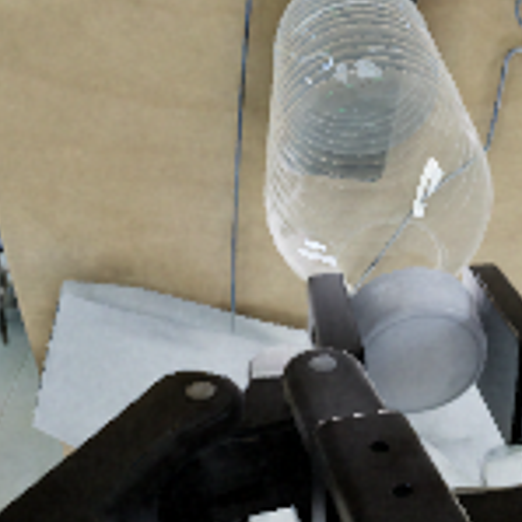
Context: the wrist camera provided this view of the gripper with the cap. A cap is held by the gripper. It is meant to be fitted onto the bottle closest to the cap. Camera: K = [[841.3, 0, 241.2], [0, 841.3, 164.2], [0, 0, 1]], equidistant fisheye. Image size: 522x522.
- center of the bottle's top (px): [390, 270]
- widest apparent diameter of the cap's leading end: 143 px
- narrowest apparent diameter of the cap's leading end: 110 px
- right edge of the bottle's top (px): [449, 260]
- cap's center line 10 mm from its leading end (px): [416, 358]
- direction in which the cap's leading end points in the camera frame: [-0.01, -0.45, 0.89]
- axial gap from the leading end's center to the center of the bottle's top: 32 mm
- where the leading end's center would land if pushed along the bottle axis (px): [393, 244]
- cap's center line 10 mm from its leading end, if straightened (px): [412, 358]
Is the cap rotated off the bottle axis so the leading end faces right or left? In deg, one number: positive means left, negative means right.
4
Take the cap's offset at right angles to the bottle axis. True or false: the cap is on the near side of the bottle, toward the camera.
True
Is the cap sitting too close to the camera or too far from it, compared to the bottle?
Too close
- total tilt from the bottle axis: 4°
